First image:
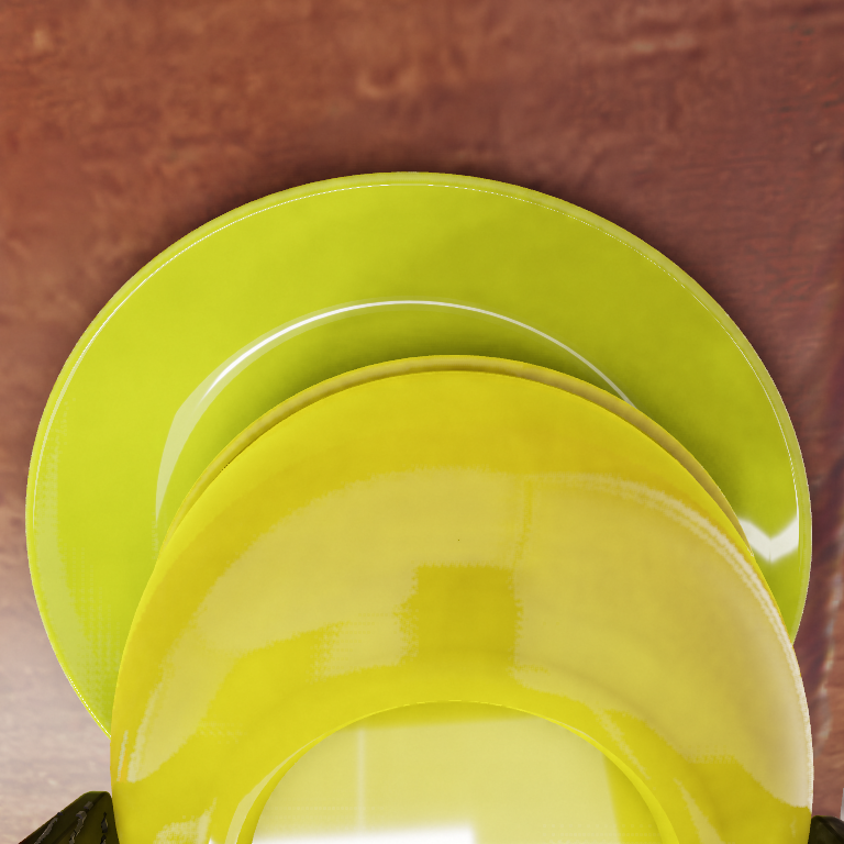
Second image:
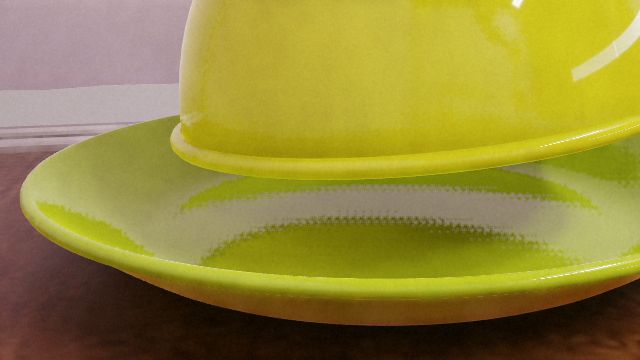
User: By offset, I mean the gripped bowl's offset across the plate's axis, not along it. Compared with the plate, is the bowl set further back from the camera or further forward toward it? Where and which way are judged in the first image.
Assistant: Further back
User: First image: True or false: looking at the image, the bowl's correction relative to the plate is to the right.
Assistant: False
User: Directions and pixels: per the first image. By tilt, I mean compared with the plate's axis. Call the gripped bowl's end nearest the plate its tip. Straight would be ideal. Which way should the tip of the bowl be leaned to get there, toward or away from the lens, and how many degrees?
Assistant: Toward the lens, 5°
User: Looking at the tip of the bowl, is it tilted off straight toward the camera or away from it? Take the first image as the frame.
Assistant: Away
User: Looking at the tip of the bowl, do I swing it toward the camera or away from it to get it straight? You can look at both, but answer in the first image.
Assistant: Toward
